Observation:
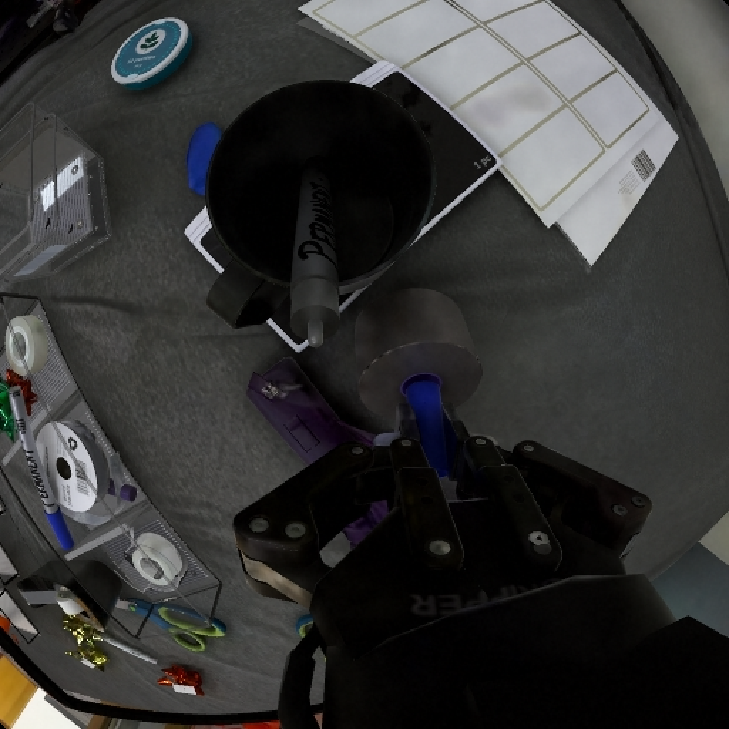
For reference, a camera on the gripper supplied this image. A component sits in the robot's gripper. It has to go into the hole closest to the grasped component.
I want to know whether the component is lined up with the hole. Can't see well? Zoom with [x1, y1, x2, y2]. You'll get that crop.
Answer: [330, 330, 490, 490]
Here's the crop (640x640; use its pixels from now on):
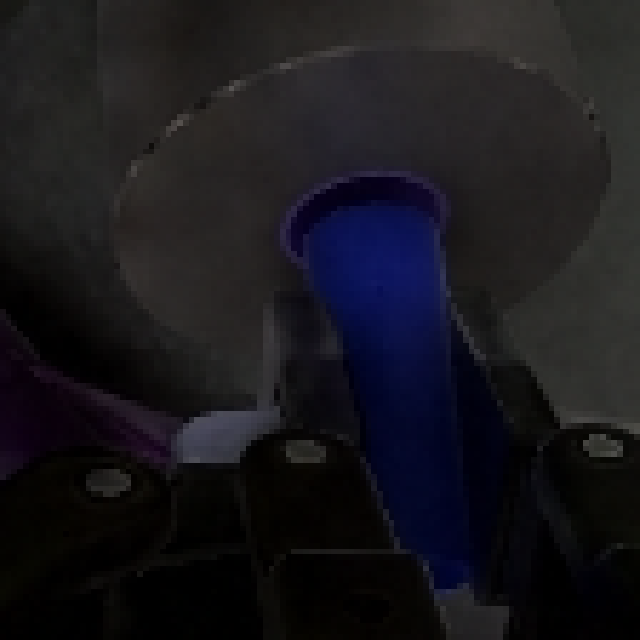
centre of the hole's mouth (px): (365, 226)
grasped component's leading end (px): (371, 239)
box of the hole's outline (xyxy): [288, 176, 441, 272]
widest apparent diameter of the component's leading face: 135 px
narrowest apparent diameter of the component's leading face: 72 px
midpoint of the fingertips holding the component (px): (374, 363)
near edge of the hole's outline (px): (355, 178)
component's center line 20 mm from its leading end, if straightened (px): (398, 374)
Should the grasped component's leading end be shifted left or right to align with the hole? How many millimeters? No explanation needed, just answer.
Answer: 0.4 mm left
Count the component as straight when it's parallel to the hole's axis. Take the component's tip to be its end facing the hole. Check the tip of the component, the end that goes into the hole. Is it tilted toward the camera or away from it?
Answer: Toward the camera
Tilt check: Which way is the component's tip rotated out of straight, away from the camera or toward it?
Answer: The tip is rotated 4° toward the camera.
